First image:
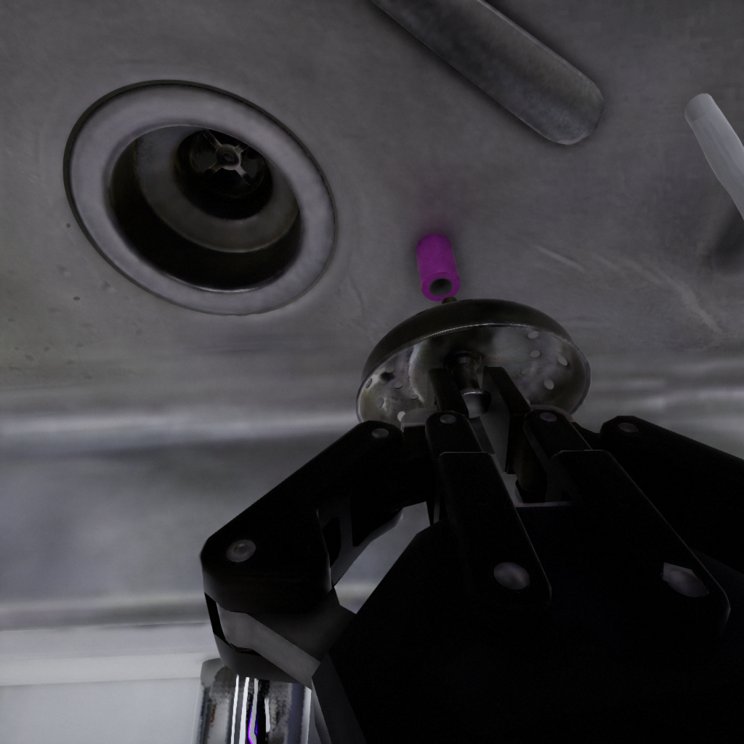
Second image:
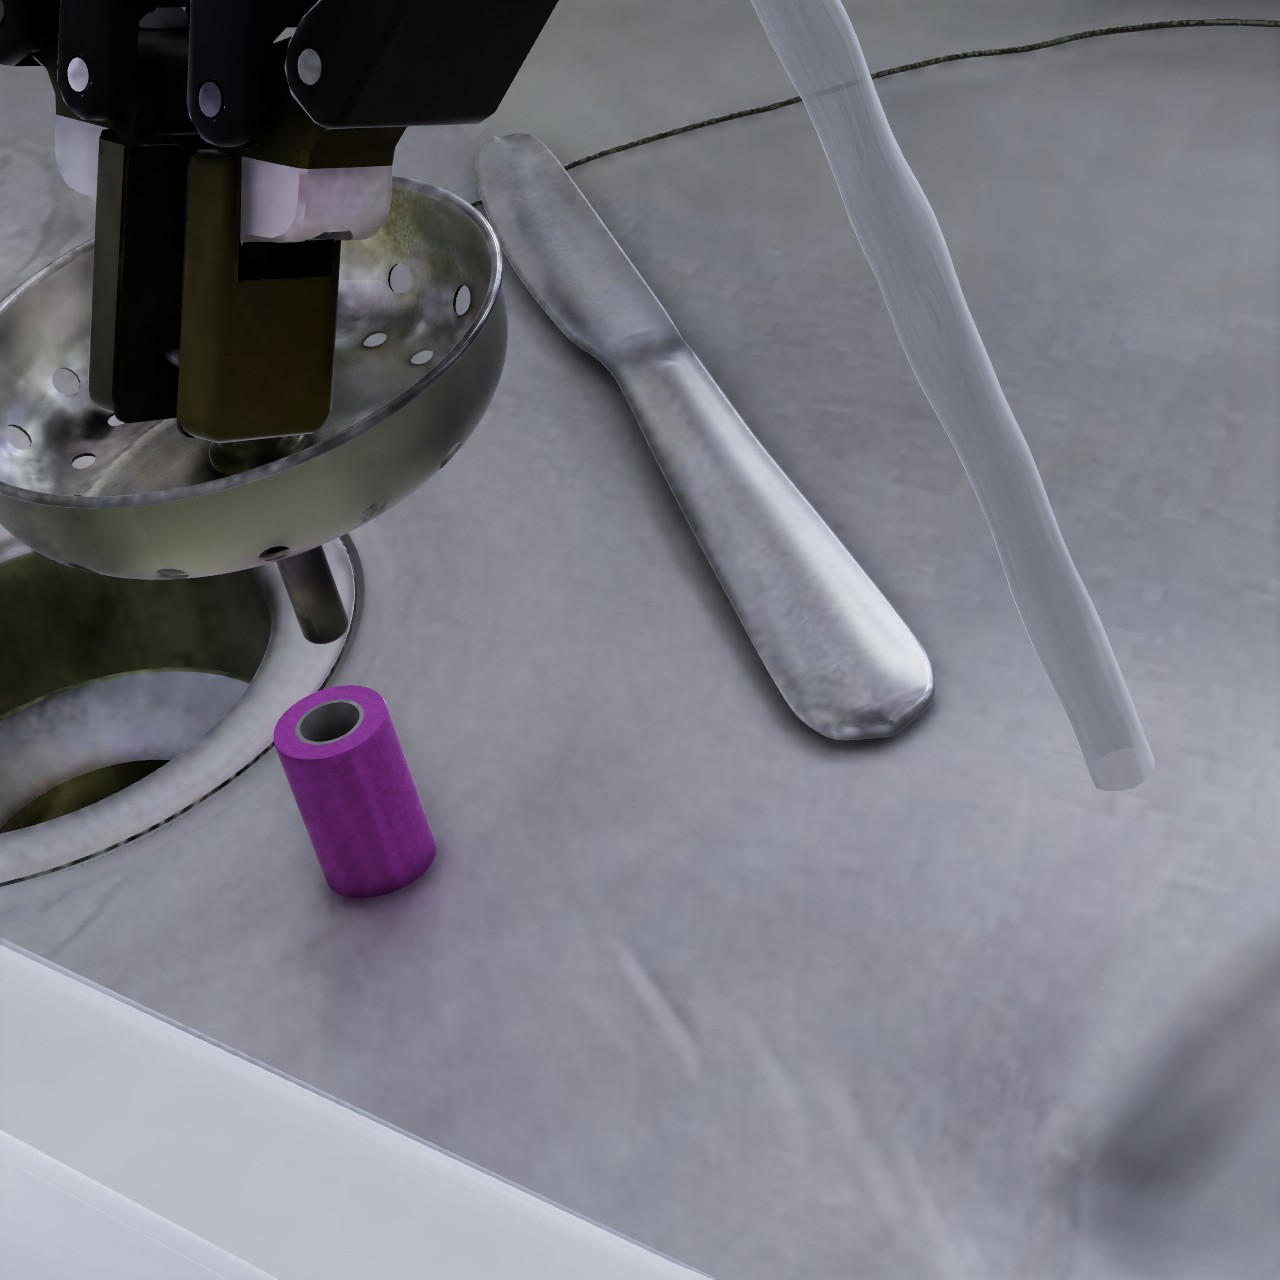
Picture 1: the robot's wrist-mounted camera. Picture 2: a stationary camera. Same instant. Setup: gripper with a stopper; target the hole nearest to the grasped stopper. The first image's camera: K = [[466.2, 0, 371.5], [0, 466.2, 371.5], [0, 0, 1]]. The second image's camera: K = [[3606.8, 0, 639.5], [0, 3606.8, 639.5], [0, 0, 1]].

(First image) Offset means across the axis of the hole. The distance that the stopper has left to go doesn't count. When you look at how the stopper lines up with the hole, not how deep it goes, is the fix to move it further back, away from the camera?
Yes

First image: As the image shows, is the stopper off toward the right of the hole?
Yes

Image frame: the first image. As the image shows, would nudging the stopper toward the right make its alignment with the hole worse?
Yes
